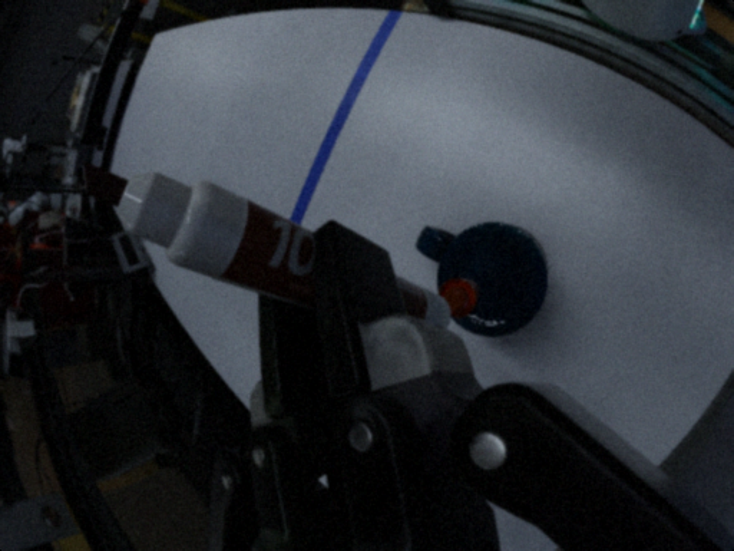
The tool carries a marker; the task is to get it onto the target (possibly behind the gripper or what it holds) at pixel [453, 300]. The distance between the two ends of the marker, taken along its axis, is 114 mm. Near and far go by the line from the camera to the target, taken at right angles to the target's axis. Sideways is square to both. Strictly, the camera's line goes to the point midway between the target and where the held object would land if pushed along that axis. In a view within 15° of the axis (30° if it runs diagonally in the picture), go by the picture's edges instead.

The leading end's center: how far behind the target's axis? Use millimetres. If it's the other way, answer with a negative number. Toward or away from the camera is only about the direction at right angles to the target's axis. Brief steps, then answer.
Leading end at [429, 317], target at [453, 300]
Gap along the axis ≈ 27.0 mm
Pushed straight on, it lands at [448, 306]
Its miss has a component of 7.1 px away from the viewer
Scale that way ≈ 2.09 px/mm
Offset = 7.1 / 2.09 = 3.4 mm
=> 3.4
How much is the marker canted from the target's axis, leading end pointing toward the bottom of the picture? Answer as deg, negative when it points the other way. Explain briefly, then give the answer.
Leading end at [429, 317]
50 mm back along its center line: [334, 280]
If it were straight, that would be at [360, 357]
The difference has a component of 81.9 px toward the top of the picture
At about 4.01 px/mm, that's 81.9 / 4.01 = 20.4 mm
Its back end leans asin(20.4 / 50) = 24° that way, so its leading end points toward the bottom of the picture
=> 24
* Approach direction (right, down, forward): [0.50, -0.07, 0.86]
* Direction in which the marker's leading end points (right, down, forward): [0.64, 0.29, 0.71]
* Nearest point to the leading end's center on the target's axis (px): [435, 310]
